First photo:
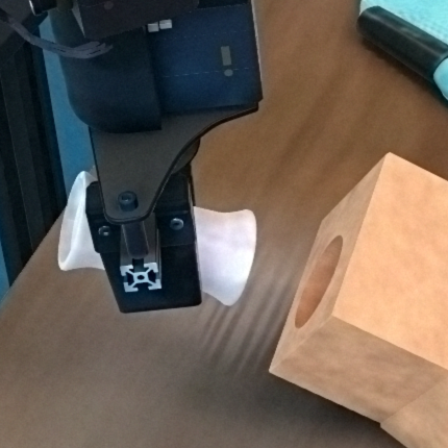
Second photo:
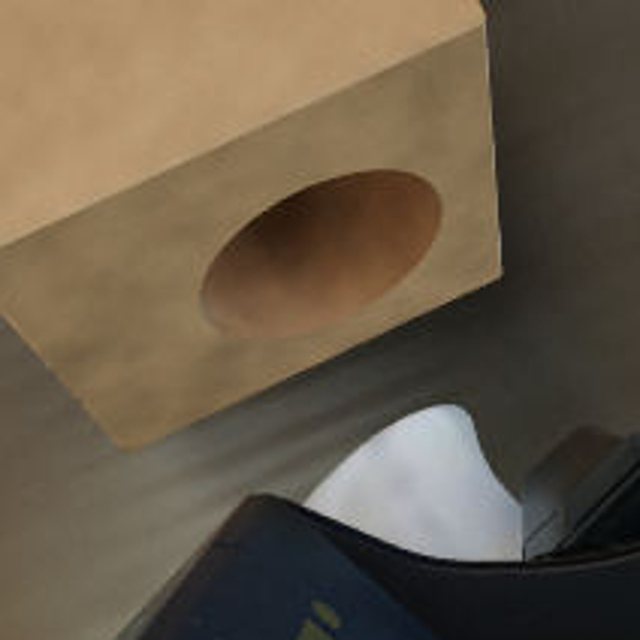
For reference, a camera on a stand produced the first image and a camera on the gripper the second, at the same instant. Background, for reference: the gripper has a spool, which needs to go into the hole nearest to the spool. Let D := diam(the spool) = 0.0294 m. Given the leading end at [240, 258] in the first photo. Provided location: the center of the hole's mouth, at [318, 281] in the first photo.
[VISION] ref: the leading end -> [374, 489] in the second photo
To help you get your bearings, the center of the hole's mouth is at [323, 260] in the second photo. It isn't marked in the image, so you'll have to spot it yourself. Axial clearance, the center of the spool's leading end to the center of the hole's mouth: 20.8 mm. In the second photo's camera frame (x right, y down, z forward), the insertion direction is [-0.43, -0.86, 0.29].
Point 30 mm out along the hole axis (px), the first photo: [226, 238]
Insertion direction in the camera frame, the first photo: [0.88, 0.41, 0.22]
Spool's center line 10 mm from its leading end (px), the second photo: [425, 548]
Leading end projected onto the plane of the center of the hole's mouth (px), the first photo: [301, 287]
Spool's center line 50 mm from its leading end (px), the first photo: [78, 221]
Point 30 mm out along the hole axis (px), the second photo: [436, 482]
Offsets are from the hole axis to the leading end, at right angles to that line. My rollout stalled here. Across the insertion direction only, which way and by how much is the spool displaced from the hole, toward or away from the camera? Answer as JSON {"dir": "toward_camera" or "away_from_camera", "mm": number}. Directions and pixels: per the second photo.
{"dir": "away_from_camera", "mm": 18.7}
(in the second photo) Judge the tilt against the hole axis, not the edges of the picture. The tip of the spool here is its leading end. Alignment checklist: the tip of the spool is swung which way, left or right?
left
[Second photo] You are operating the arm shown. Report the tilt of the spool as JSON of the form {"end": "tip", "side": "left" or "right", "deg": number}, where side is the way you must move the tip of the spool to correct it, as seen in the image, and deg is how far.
{"end": "tip", "side": "right", "deg": 14}
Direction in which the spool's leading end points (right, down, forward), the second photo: [-0.63, -0.72, 0.28]
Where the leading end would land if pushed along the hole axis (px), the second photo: [306, 351]
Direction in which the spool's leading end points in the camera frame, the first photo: [0.93, 0.20, 0.32]
